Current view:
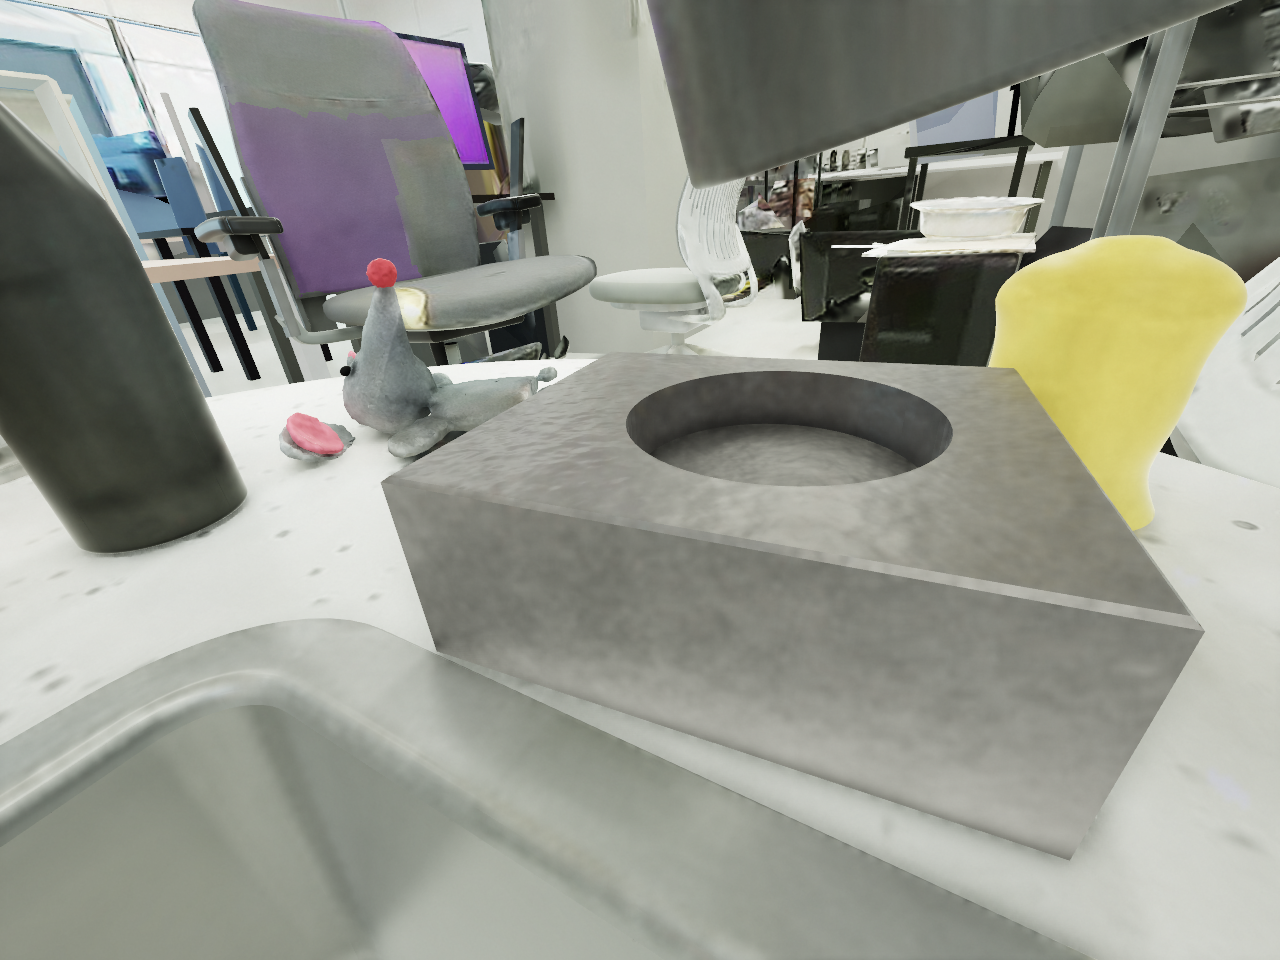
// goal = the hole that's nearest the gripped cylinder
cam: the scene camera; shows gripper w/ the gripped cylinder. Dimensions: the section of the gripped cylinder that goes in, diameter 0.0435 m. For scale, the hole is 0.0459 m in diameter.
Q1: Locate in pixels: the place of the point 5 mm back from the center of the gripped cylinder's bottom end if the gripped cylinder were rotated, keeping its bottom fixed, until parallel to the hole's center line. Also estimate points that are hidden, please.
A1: (941, 32)
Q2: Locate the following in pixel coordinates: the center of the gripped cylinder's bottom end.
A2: (929, 104)
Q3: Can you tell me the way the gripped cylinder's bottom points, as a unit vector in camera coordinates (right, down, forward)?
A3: [0.31, 0.83, 0.46]
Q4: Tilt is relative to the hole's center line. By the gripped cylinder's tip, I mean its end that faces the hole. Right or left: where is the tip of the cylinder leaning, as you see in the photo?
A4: right
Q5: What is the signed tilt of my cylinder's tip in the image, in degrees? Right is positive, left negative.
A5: 13°
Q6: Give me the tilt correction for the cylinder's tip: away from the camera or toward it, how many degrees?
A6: Toward the camera, 6°
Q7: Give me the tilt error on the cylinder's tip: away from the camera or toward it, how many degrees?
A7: Away from the camera, 6°
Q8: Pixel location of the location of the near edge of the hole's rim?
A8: (755, 484)
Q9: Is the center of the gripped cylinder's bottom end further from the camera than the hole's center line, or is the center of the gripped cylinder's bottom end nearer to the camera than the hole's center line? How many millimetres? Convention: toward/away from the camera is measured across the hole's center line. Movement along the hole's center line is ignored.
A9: Nearer, 14 mm
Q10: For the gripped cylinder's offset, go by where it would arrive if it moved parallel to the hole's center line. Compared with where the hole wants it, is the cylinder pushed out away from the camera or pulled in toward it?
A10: Pulled in
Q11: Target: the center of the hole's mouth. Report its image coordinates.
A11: (777, 413)
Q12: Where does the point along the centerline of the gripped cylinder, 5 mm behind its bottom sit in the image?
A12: (926, 35)
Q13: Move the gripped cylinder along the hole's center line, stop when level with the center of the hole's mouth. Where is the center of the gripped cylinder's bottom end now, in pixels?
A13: (872, 459)
